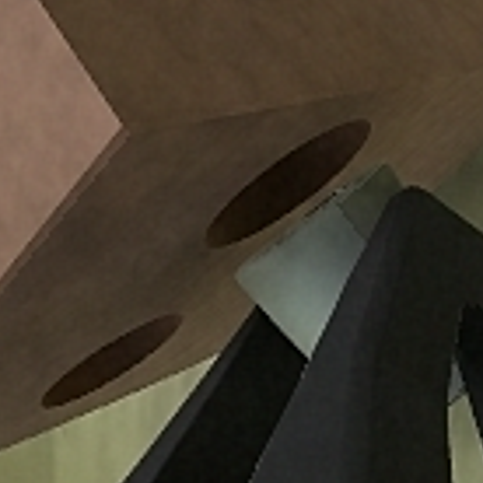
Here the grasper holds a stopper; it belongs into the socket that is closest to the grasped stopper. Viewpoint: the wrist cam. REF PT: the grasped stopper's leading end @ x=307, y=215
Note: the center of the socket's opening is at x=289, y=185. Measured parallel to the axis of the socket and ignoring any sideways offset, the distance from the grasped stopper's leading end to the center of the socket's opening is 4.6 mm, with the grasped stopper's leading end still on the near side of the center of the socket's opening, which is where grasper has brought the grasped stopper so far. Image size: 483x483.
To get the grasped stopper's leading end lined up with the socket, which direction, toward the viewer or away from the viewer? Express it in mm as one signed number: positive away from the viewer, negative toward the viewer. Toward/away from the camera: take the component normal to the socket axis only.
+2
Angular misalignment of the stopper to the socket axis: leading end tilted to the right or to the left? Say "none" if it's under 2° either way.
none
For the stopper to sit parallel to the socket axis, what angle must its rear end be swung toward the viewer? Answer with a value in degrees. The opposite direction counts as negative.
+14.1
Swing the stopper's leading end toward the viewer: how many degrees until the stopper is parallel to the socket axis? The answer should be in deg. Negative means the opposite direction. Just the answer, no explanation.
-14.1
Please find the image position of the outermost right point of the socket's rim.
x=370, y=124
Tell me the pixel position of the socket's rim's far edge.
x=302, y=203
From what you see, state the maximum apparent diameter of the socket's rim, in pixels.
203 px
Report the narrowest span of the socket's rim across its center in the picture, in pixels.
49 px
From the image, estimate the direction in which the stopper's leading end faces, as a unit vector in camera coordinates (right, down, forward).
[-0.61, -0.78, 0.10]
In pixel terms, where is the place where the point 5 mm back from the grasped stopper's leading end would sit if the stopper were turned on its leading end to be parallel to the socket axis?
x=333, y=250
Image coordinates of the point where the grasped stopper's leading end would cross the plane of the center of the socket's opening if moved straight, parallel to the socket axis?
x=284, y=184
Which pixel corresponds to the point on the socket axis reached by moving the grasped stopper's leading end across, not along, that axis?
x=312, y=216
